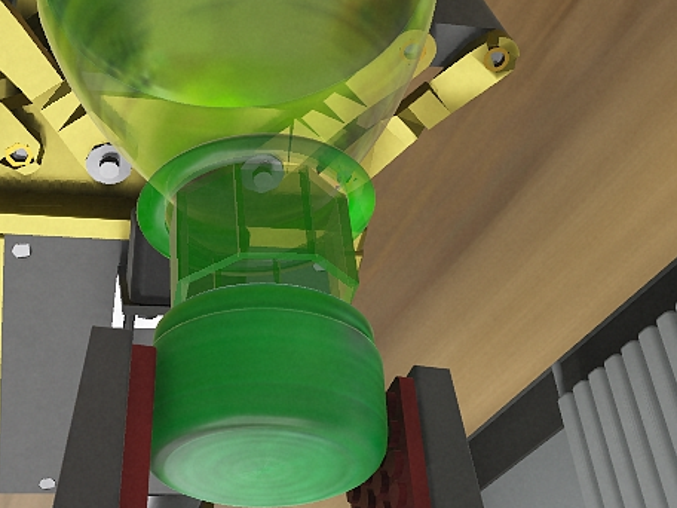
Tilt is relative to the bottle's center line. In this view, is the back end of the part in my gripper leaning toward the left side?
Yes
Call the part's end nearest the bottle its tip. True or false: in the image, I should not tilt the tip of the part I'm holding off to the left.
False
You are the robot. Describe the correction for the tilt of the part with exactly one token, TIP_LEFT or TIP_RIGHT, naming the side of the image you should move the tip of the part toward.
TIP_LEFT
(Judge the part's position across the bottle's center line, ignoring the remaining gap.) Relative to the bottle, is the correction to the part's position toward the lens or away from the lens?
Toward the lens
